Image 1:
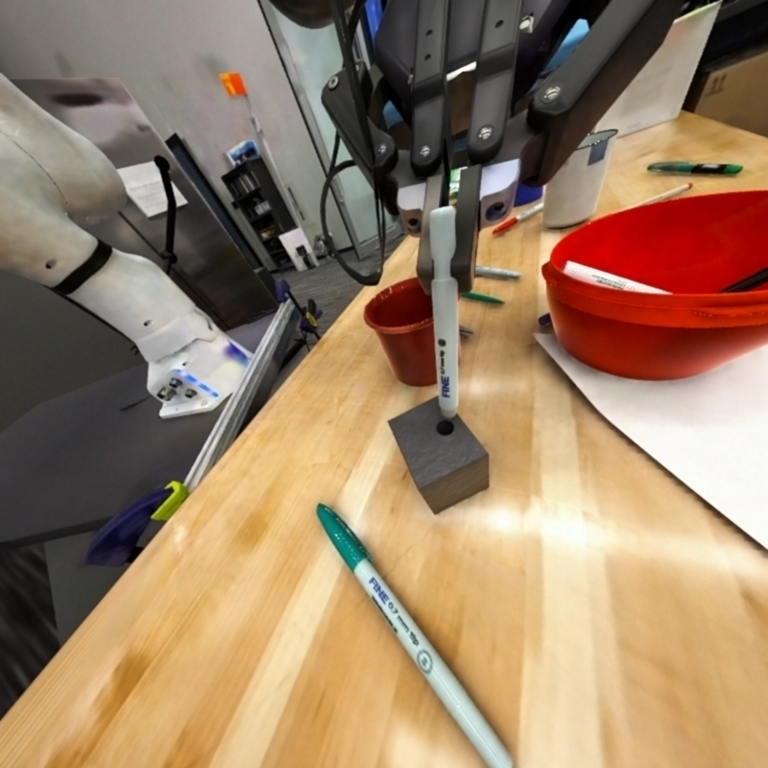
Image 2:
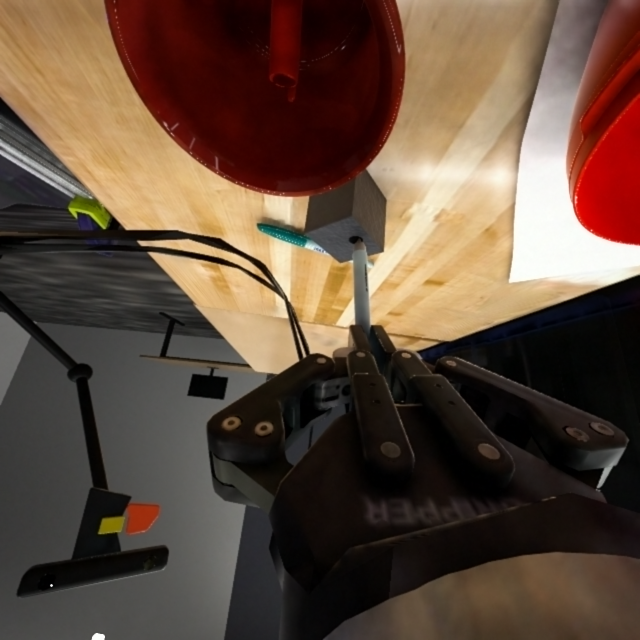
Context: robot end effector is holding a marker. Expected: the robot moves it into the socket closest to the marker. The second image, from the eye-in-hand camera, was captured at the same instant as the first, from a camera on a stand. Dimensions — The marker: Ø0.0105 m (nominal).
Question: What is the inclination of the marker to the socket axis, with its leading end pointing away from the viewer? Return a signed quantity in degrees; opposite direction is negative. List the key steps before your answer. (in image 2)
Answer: Leading end at (359, 238)
50 mm back along its center line: (361, 296)
If it were straight, that would be at (354, 300)
The difference has a component of 3.6 px toward the viewer
At about 0.55 px/mm, that's 3.6 / 0.55 = 6.5 mm
Its tail end leans asin(6.5 / 50) = 7° that way, so its leading end points away from the viewer
Final answer: 7
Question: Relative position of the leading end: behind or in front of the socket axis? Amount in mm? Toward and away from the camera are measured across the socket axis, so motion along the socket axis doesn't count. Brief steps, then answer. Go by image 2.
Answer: Image 2: leading end at (359, 238), socket at (355, 240)
Image 1: leading end at (449, 420), socket at (445, 427)
Let g be the gap along the axis, d the offset away from image 2's camera, and s the offset to the right in image 2
s ≈ 2.4 mm
In image 2 it looks -1.3 mm out along the axis: 0.83 g + 0.55 d = -1.3
In image 1 it looks 3.9 mm out along the axis: 0.53 g - 0.82 d - 0.22 s = 3.9
Solving: g = 1.4 mm, d = -4.5 mm
Final answer: 4.5 mm in front
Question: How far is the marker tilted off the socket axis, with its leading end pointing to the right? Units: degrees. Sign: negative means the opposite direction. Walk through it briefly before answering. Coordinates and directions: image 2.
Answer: Leading end at (359, 238)
50 mm back along its center line: (361, 296)
If it were straight, that would be at (354, 300)
The difference has a component of 6.9 px to the right
At about 1.47 px/mm, that's 6.9 / 1.47 = 4.7 mm
Its tail end leans asin(4.7 / 50) = 5° that way, so its leading end points to the left
Final answer: -5
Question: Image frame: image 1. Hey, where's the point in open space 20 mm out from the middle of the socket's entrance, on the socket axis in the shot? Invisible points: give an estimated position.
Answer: (440, 408)
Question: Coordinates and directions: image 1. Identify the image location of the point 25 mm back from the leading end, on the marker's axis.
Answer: (448, 390)
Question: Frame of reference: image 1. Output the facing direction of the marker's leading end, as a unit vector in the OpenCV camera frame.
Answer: [0.20, 0.75, 0.63]
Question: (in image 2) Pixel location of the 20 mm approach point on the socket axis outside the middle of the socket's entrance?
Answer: (353, 263)
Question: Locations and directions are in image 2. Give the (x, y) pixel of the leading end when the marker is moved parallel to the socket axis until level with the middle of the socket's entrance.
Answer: (359, 236)
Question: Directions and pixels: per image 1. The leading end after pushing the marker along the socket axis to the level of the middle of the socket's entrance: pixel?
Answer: (449, 421)
